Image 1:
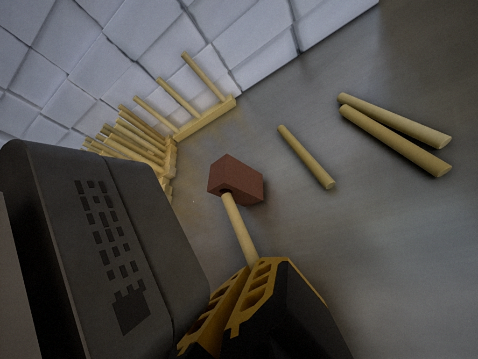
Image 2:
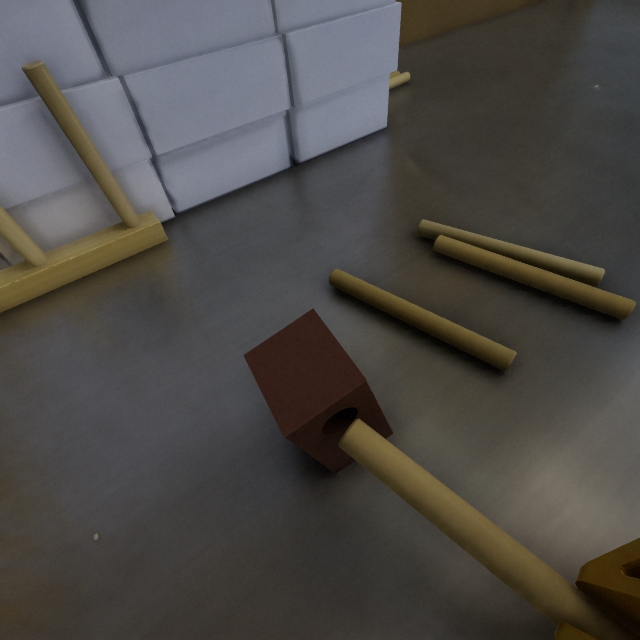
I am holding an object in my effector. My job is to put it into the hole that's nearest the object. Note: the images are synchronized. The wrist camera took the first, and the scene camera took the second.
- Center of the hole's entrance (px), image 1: [225, 191]
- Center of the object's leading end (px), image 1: [225, 195]
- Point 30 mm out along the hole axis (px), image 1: [223, 225]
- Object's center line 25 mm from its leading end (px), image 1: [236, 220]
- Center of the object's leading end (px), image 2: [347, 431]
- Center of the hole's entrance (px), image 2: [339, 421]
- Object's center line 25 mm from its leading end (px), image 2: [428, 496]
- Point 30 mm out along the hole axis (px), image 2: [407, 529]
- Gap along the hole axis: 4 mm
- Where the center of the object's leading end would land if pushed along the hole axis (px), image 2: [340, 420]
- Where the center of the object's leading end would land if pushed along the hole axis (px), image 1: [226, 191]

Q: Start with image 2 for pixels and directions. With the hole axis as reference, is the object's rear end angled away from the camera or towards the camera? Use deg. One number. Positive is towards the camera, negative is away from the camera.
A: -15.7

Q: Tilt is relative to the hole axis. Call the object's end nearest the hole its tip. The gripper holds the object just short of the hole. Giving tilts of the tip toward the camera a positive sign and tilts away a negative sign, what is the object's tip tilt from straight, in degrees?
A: +15.7°

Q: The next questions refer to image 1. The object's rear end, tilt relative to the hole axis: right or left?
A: Right

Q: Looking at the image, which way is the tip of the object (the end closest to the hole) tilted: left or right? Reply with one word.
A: left
